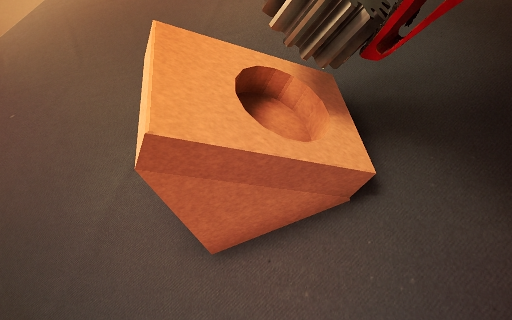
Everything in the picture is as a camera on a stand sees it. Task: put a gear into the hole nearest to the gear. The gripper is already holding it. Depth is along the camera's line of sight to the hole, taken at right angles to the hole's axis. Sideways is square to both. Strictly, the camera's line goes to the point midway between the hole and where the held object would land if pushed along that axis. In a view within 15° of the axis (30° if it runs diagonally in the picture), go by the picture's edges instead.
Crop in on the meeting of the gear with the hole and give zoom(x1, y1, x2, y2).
zoom(140, 0, 360, 220)
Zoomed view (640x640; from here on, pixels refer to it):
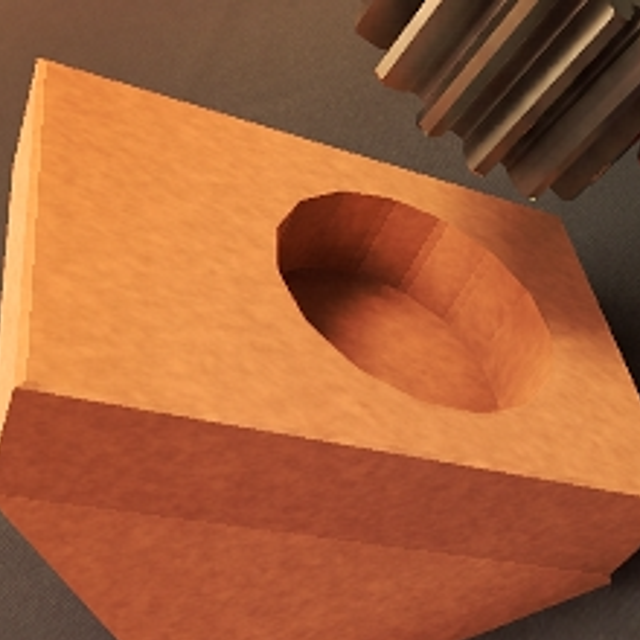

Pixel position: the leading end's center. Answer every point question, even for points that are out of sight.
(479, 82)

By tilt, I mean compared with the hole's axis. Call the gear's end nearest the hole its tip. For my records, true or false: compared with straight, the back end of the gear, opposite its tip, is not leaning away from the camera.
True

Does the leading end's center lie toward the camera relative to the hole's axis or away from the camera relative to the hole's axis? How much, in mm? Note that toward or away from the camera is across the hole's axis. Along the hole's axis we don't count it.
20 mm away

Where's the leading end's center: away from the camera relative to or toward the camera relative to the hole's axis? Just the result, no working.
Away

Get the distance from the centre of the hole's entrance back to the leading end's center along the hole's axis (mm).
22

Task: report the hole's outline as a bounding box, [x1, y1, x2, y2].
[276, 192, 552, 411]

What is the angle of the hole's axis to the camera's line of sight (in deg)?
57.6

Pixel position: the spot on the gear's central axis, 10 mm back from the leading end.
(526, 25)

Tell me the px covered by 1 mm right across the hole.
7.2

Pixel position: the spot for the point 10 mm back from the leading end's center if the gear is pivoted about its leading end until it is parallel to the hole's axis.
(517, 16)

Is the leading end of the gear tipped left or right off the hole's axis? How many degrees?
9.9° left

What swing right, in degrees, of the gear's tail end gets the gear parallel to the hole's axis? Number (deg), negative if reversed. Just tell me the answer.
-9.9

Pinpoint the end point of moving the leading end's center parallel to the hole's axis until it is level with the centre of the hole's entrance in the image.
(408, 205)

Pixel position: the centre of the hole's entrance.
(420, 294)
